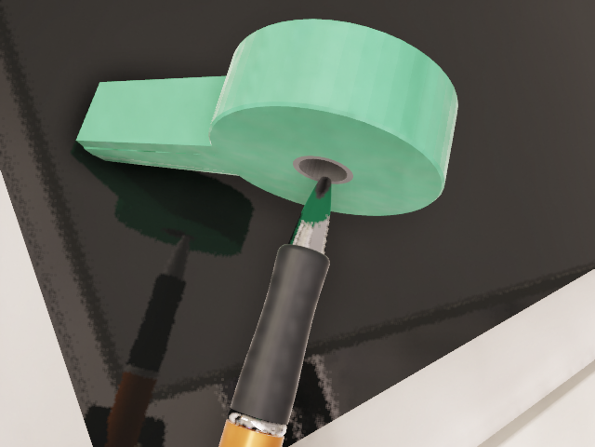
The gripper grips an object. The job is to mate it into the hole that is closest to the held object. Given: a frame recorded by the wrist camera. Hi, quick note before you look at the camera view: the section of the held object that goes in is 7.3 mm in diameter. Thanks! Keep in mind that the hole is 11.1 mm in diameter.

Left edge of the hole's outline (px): [298, 164]
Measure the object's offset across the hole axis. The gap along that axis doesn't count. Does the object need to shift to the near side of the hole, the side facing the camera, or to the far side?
near
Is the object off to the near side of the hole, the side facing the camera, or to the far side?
far
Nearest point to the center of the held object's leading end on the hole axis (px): [322, 171]
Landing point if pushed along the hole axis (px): [326, 177]
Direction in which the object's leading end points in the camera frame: [0.27, -0.93, 0.26]
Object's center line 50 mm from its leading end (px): [263, 399]
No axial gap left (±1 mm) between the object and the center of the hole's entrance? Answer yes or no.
Yes
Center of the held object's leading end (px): [326, 178]
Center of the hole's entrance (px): [322, 170]
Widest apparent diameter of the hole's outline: 49 px
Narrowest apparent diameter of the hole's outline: 20 px
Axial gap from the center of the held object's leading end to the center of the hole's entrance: 0.3 mm
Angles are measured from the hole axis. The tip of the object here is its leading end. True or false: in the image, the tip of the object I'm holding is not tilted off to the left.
True
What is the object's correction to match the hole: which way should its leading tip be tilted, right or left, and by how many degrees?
Left, 2 degrees
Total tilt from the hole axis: 3°
